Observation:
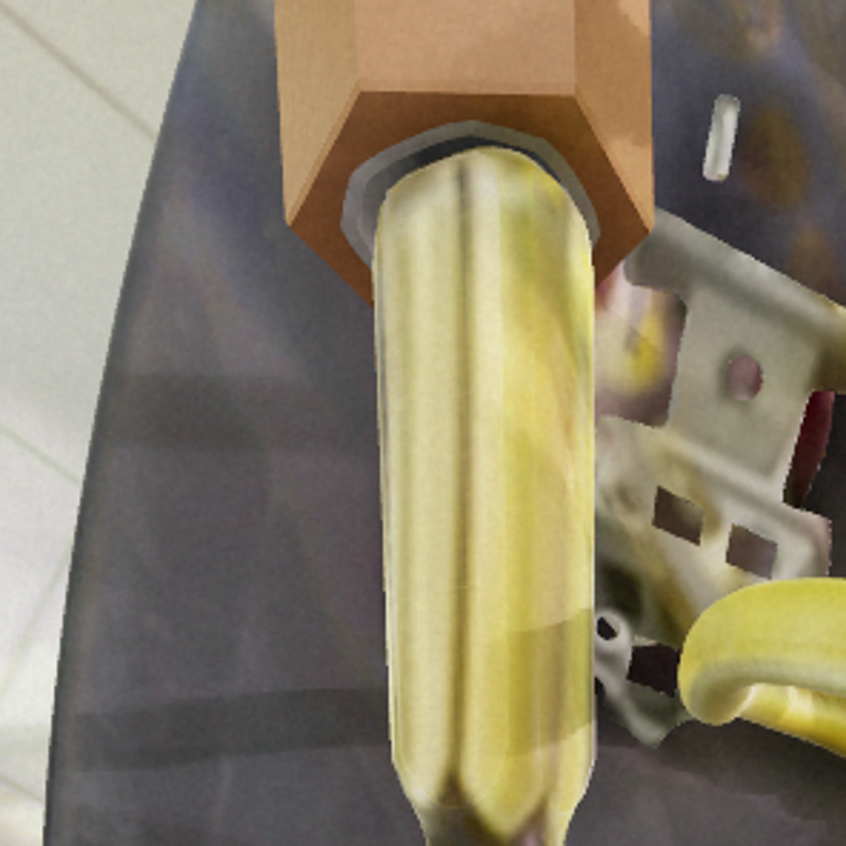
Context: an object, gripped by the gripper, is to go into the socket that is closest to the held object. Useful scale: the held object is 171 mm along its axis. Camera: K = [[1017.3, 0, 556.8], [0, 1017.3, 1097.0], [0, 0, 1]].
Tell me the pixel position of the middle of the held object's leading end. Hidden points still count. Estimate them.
(481, 188)
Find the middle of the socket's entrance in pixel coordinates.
(471, 230)
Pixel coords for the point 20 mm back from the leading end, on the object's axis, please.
(487, 454)
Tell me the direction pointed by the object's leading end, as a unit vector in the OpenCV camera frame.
[-0.01, -0.98, -0.18]
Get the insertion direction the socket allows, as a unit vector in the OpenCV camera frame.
[-0.03, -0.99, -0.10]
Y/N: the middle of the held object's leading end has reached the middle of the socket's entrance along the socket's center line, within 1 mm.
yes
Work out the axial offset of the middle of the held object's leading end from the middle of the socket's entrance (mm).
0 mm
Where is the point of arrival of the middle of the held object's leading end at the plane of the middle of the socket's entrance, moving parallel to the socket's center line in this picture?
(481, 185)
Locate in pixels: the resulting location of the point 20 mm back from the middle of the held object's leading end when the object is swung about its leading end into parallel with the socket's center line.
(490, 445)
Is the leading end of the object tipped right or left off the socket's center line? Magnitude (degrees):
right, 1°
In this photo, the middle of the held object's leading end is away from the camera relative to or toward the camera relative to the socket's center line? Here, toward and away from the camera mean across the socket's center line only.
toward
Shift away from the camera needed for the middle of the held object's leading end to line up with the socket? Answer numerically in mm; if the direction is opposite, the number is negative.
5
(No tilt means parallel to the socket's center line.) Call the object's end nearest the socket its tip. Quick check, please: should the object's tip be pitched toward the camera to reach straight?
No
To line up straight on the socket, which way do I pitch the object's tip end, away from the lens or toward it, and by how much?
Away from the lens, 4°
